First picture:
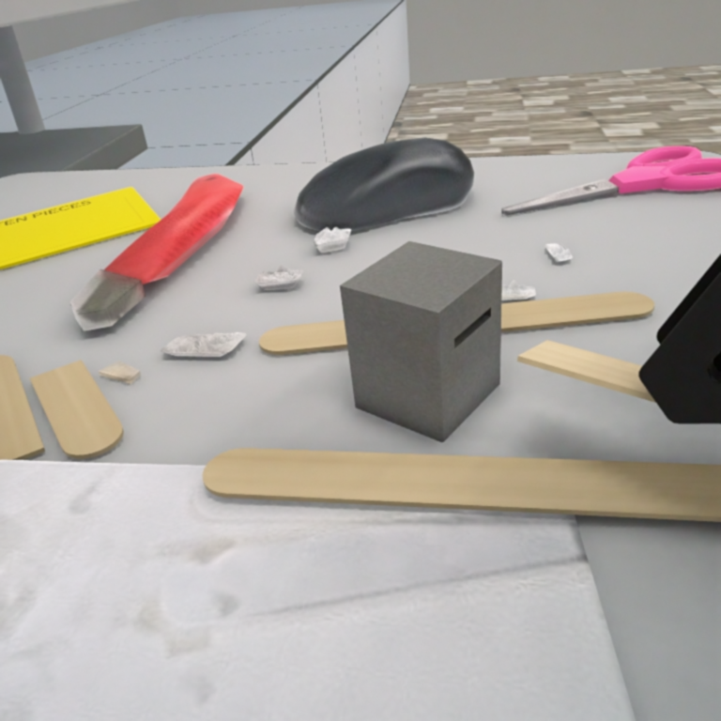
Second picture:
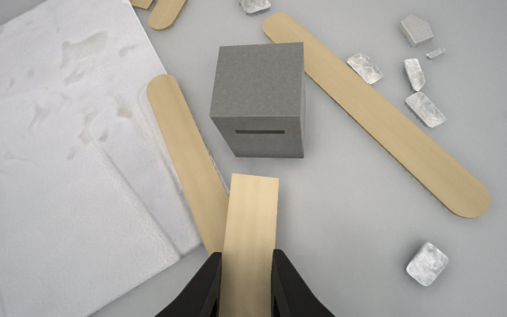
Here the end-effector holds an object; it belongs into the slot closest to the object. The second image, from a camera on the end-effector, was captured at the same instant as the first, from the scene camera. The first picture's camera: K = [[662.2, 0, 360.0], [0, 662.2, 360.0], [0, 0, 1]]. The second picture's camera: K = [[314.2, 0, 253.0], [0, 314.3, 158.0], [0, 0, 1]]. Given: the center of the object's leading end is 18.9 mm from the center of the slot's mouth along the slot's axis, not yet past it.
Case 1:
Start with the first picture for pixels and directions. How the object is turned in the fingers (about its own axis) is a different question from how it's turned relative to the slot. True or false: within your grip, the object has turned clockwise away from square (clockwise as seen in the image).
True
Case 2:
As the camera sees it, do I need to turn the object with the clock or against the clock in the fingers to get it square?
against
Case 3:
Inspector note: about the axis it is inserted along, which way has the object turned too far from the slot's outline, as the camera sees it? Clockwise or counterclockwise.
clockwise
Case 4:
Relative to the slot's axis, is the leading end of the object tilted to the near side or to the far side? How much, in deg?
0 deg
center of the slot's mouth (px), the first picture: [473, 327]
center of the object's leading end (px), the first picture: [532, 350]
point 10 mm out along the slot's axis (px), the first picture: [504, 336]
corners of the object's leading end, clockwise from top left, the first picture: [518, 355], [547, 340], [546, 345], [517, 361]
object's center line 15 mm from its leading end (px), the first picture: [586, 365]
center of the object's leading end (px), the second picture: [255, 176]
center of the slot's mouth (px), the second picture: [259, 132]
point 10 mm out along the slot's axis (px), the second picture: [258, 154]
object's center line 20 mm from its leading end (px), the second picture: [251, 226]
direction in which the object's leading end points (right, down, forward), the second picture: [0.08, -0.94, 0.34]
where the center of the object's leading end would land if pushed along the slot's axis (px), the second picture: [259, 133]
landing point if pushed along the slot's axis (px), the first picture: [472, 333]
